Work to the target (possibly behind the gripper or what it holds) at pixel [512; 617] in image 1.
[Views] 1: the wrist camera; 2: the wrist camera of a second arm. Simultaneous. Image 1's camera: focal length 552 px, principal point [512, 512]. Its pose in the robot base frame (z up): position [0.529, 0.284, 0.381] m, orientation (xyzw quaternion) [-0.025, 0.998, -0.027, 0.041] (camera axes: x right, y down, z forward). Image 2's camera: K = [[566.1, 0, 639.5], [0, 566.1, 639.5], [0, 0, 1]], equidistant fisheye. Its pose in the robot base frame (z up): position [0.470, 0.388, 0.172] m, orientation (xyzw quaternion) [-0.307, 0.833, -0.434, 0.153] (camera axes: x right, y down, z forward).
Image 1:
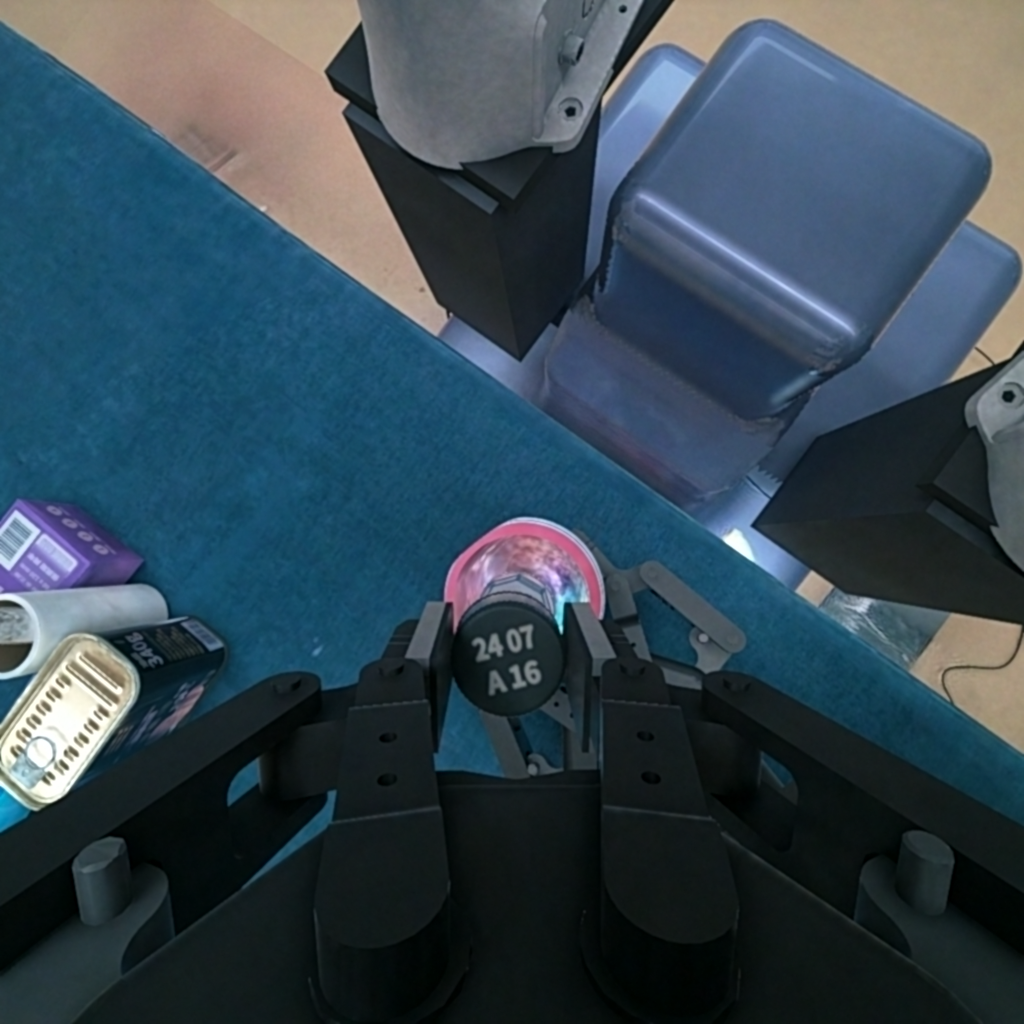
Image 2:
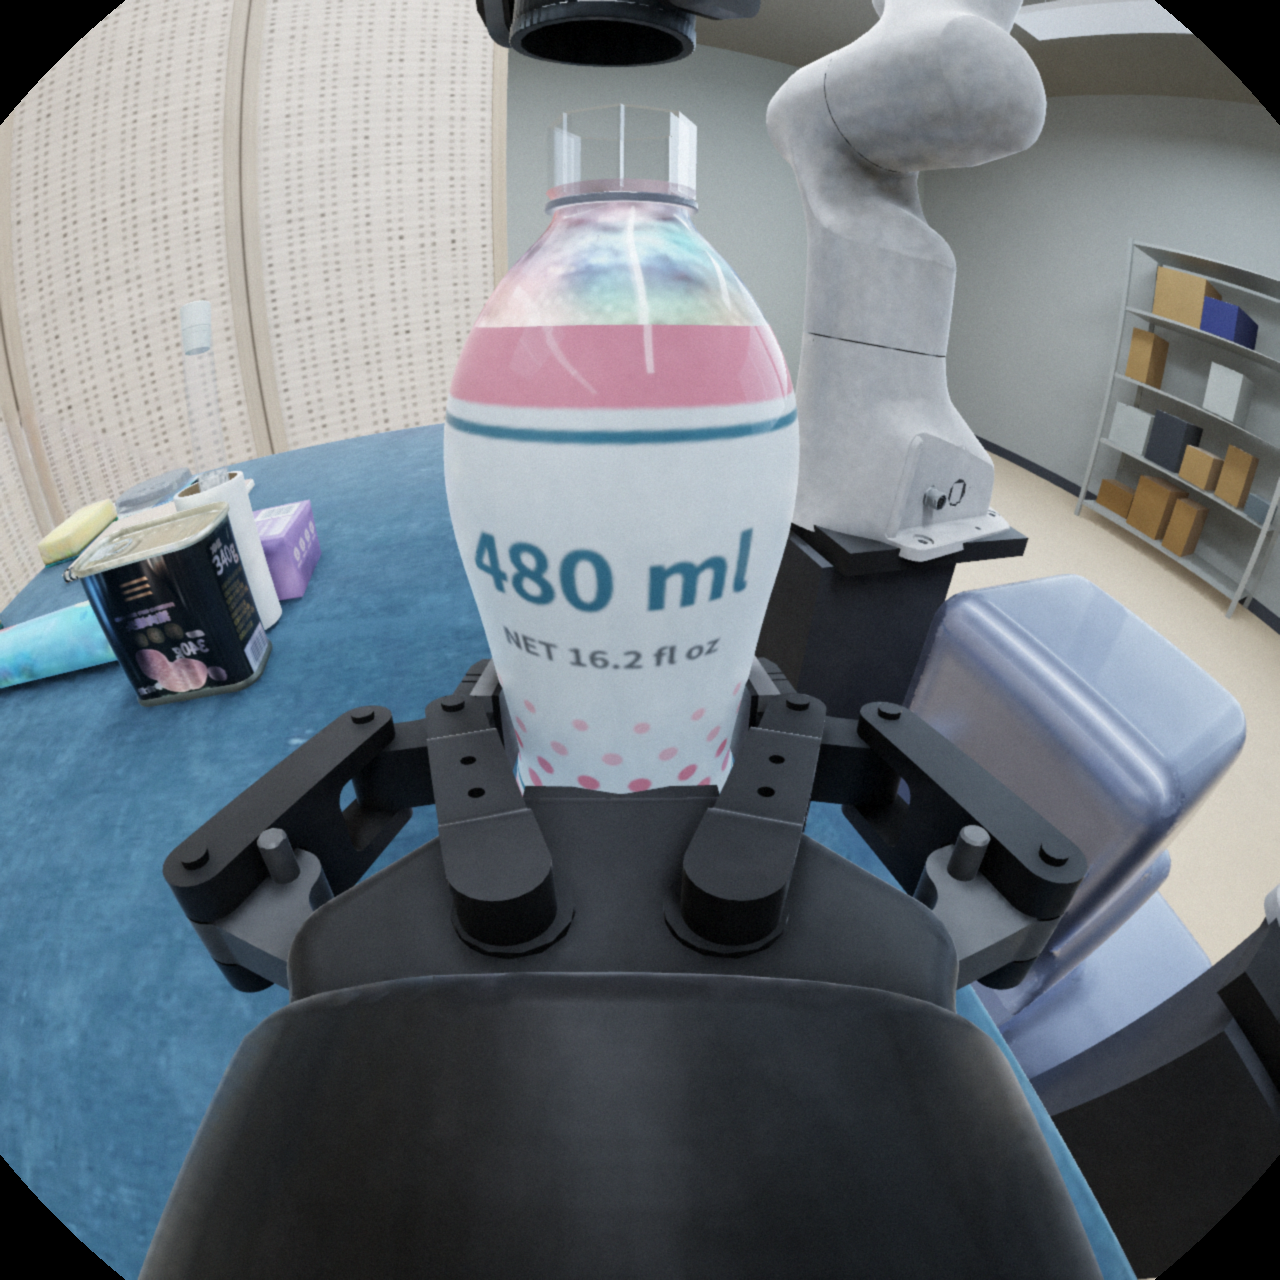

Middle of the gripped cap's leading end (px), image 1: [507, 643]
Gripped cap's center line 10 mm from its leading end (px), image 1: [508, 652]
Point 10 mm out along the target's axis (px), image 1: [509, 621]
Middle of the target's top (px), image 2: [621, 124]
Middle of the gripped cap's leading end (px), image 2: [602, 44]
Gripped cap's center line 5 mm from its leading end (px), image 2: [604, 21]
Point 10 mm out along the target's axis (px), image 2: [622, 77]
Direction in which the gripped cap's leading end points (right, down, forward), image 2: [-0.06, 0.76, 0.65]
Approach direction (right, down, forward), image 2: [-0.01, 0.82, 0.58]
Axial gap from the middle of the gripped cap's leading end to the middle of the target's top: 15.4 mm
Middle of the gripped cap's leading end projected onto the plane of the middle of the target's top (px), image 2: [600, 117]
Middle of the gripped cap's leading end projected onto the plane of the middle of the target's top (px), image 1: [512, 634]

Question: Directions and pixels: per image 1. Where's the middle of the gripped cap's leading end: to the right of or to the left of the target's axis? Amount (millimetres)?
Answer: 0.0 mm

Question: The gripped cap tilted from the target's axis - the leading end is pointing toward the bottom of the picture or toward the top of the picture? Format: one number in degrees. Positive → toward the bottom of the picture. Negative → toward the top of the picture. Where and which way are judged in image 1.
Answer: -3

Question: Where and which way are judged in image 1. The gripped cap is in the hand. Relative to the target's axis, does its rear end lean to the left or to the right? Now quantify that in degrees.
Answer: Right, 6°

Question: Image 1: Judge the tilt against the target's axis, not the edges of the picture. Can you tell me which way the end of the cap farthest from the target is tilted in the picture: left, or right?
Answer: Right

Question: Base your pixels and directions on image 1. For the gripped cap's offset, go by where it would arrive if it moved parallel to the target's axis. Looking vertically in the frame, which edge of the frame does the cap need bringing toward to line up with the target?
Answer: The top edge

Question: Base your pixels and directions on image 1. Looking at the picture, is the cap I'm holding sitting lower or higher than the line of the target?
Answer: lower
